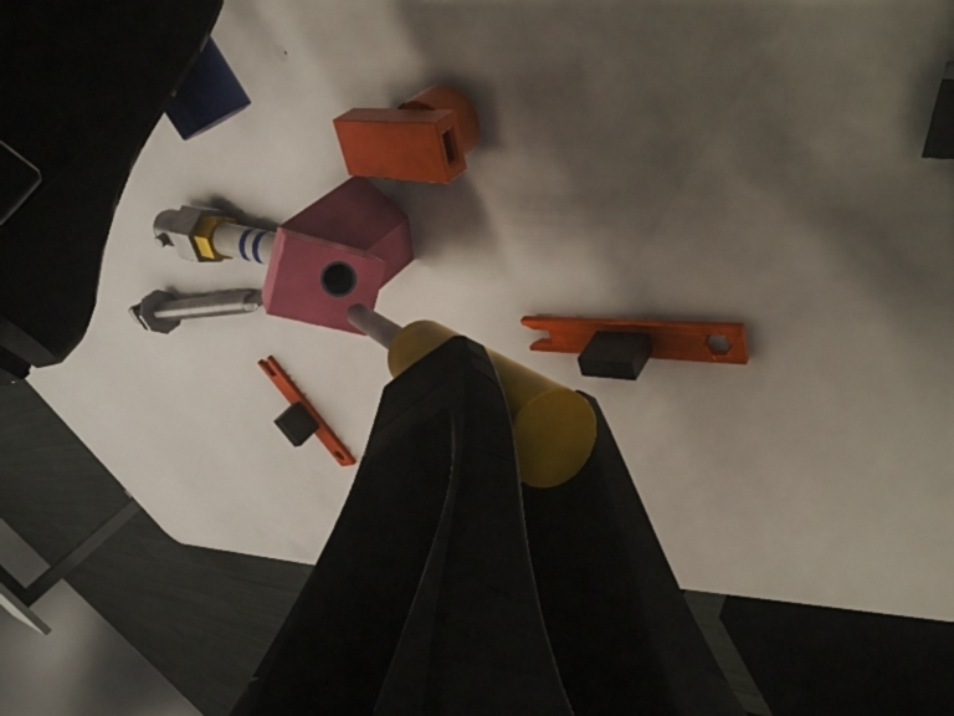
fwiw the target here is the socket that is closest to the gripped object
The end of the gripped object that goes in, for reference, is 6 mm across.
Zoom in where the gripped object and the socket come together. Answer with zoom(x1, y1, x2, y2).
zoom(250, 240, 380, 370)
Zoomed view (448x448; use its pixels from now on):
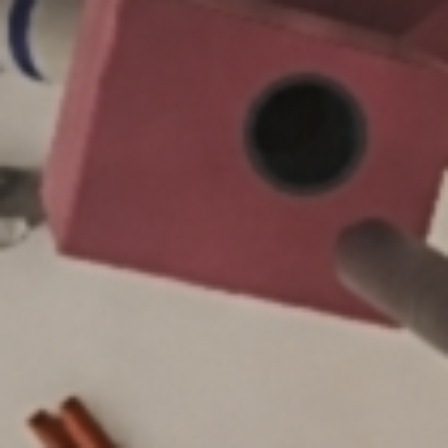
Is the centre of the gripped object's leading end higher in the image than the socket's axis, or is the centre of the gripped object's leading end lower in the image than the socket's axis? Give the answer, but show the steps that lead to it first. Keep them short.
Leading end at (350, 243), socket at (306, 134)
Gap along the axis ≈ 9.3 mm
Pushed straight in, it lands at (331, 222)
Its miss has a component of 88.7 px down in the image
Scale that way ≈ 12.16 px/mm
Offset = 88.7 / 12.16 = 7.3 mm
Answer: lower
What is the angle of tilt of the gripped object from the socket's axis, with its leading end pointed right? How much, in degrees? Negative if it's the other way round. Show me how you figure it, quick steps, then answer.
Leading end at (350, 243)
20 mm back along its center line: (429, 293)
If it were straight, that would be at (397, 295)
The difference has a component of 32.8 px right
At about 14.06 px/mm, that's 32.8 / 14.06 = 2.3 mm
Its rear end leans asin(2.3 / 20) = 7° that way, so its leading end points left
Answer: -7
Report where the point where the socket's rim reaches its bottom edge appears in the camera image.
(308, 186)
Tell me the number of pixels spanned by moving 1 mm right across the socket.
12.5
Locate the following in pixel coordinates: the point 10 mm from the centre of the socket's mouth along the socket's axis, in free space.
(325, 153)
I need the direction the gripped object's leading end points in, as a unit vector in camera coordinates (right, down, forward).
[-0.44, -0.24, 0.86]
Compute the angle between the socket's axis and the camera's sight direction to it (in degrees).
12 deg
